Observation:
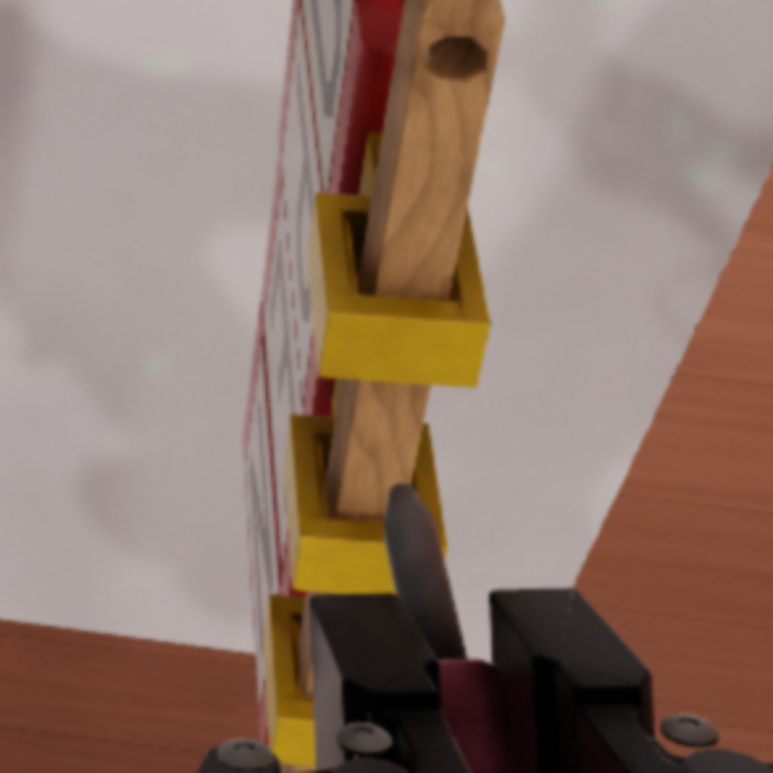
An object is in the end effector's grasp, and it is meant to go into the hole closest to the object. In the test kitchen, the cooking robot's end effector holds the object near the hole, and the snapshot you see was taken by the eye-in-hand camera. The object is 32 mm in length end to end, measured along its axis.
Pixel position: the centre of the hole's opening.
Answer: (455, 58)

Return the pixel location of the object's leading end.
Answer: (400, 486)

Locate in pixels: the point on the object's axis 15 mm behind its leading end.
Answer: (434, 639)

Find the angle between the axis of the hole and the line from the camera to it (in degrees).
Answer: 45

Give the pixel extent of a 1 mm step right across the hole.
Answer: 9.4

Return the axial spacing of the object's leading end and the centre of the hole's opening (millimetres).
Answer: 35.3

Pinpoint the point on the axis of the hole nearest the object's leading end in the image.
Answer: (510, 327)

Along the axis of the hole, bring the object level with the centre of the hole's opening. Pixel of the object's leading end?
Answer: (363, 214)

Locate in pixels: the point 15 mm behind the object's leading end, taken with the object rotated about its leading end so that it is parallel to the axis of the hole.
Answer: (419, 628)

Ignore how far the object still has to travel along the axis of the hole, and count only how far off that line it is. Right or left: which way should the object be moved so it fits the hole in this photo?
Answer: right

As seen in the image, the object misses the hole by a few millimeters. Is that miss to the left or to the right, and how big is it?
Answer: To the left, 13.0 mm

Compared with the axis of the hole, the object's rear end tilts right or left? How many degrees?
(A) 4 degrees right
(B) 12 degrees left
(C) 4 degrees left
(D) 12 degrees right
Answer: A

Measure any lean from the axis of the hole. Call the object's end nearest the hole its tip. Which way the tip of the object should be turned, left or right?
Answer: It should be turned to the right.

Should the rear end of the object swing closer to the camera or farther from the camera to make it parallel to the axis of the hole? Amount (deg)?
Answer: 9 degrees closer

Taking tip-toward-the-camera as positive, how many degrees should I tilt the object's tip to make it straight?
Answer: -9 degrees

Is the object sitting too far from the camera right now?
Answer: Yes

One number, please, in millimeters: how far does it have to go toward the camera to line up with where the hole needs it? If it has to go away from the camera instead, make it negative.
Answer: +23.3 mm
